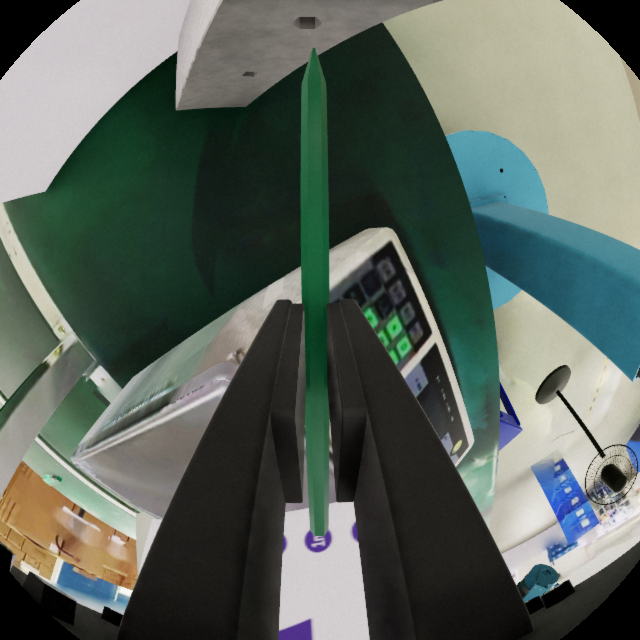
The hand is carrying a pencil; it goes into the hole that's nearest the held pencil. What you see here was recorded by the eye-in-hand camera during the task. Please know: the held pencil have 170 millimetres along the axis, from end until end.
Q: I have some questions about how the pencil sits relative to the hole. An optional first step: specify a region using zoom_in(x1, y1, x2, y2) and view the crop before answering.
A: zoom_in(250, 0, 370, 120)
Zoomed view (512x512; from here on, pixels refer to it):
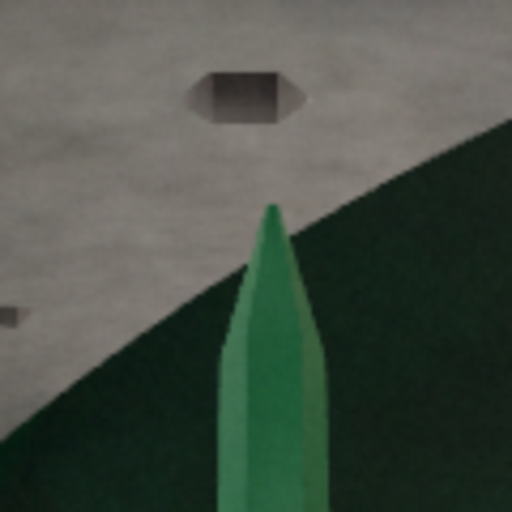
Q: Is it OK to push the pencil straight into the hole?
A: Not yet. Swing the pencil's rear end 19° away from the camera, pivoting on its leading end. Move the pencil 2 mm left and 3 mm toward the camera. Then push it straight in.
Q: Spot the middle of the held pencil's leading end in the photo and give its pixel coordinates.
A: (272, 207)
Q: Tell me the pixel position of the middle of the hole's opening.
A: (244, 99)
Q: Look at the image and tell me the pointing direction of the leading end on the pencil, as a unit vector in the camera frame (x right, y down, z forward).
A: [-0.01, -0.99, -0.17]
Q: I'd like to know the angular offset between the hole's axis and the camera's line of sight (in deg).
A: 57°
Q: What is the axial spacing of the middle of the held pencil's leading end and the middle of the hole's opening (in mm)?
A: 10 mm
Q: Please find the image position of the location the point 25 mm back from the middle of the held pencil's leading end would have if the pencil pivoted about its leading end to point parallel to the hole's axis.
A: (276, 487)
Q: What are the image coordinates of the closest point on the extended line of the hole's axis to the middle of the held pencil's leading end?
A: (245, 193)
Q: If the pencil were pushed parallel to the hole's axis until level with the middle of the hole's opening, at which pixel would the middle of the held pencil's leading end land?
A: (271, 114)
